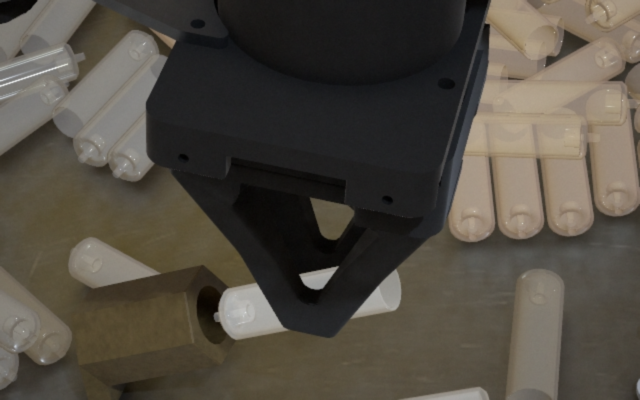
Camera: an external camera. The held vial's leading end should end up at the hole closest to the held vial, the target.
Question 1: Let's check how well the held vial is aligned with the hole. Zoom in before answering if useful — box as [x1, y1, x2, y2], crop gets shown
[140, 230, 310, 400]
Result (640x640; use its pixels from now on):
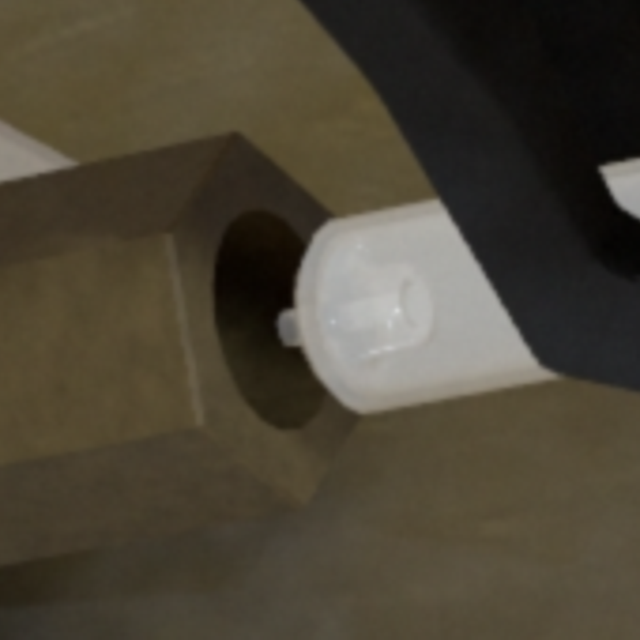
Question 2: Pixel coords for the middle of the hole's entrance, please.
(273, 319)
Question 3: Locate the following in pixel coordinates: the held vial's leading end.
(287, 329)
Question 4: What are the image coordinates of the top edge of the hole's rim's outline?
(251, 208)
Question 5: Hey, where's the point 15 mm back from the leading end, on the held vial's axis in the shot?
(462, 295)
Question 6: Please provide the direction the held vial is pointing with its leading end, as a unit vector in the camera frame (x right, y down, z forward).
[-0.87, 0.19, 0.45]
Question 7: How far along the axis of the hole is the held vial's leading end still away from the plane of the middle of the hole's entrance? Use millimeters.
5 mm
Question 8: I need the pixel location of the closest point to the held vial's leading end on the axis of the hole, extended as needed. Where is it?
(329, 308)
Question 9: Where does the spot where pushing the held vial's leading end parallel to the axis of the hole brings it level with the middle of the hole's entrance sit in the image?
(230, 340)
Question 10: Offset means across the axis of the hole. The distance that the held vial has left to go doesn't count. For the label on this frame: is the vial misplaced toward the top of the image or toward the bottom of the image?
Bottom
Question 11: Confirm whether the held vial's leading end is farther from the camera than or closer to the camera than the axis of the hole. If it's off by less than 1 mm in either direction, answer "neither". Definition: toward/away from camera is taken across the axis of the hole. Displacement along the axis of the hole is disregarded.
Closer
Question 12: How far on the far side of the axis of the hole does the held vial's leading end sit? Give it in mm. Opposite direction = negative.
-7
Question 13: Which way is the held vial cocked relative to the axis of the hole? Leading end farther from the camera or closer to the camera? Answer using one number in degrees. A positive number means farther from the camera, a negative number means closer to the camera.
0
